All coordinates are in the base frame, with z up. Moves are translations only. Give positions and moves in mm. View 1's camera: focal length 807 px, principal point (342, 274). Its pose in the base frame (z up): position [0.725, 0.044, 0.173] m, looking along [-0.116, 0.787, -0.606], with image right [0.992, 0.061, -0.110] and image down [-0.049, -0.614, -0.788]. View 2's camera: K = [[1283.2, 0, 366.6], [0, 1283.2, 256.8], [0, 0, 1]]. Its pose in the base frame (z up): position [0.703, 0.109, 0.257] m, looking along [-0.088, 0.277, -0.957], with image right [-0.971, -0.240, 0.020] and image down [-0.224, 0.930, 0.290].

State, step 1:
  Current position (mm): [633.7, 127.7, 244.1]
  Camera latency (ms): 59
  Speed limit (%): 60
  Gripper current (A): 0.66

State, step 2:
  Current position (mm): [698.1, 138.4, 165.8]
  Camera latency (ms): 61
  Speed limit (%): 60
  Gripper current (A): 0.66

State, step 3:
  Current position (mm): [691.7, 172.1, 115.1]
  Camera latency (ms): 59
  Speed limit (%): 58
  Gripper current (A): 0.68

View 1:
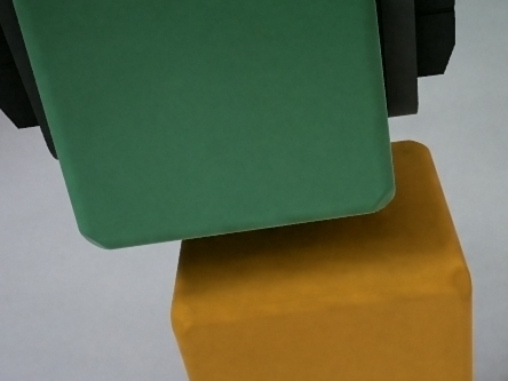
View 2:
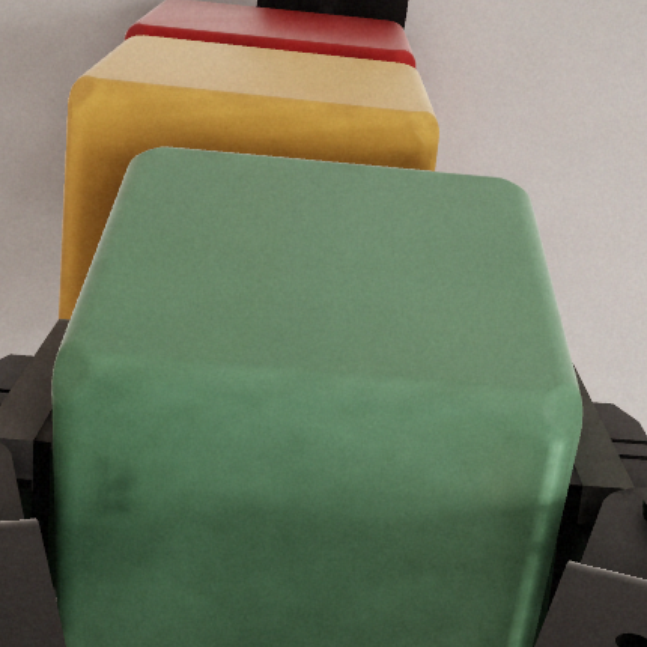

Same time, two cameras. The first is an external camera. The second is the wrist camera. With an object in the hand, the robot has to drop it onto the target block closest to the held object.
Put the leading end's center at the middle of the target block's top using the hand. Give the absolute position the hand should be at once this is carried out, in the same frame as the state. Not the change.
[702.6, 169.9, 110.0]
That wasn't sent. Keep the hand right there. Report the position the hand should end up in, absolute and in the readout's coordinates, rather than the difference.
[691.7, 172.1, 115.1]
